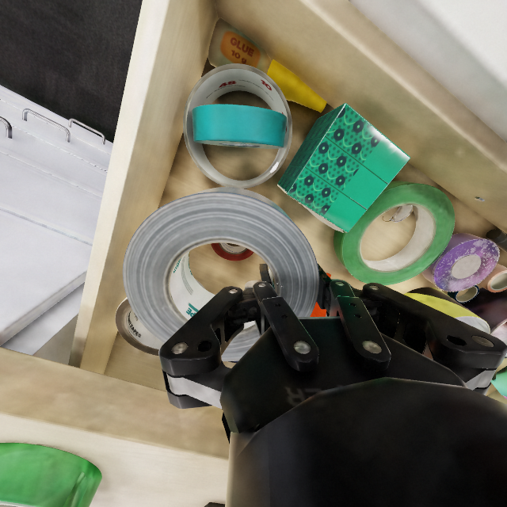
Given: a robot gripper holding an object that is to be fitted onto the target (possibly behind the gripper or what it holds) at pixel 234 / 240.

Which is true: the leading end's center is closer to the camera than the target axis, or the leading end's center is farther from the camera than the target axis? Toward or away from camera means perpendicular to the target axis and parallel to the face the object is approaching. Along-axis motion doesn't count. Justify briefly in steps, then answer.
Leading end at (229, 263), target at (234, 240)
Gap along the axis ≈ 38.2 mm
Pushed straight on, it lands at (232, 247)
Its miss has a component of 7.1 px farther from the camera
Scale that way ≈ 0.82 px/mm
Offset = 7.1 / 0.82 = 8.7 mm
=> Farther
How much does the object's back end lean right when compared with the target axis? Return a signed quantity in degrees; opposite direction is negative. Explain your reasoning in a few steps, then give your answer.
Leading end at (229, 263)
30 mm back along its center line: (225, 279)
If it were straight, that would be at (226, 282)
The difference has a component of 0.7 px left
At about 1.24 px/mm, that's 0.7 / 1.24 = 0.6 mm
Its back end leans asin(0.6 / 30) = 1° that way, so its leading end points right
=> -1
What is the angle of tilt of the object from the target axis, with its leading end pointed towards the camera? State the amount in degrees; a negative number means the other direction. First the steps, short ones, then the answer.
Leading end at (229, 263)
30 mm back along its center line: (225, 279)
If it were straight, that would be at (226, 282)
The difference has a component of 2.2 px closer to the camera
At about 1.03 px/mm, that's 2.2 / 1.03 = 2.1 mm
Its back end leans asin(2.1 / 30) = 4° that way, so its leading end points farther from the camera
=> -4
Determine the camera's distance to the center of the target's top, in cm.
22.0 cm
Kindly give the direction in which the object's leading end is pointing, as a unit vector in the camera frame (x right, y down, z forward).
[-0.01, -0.38, 0.93]
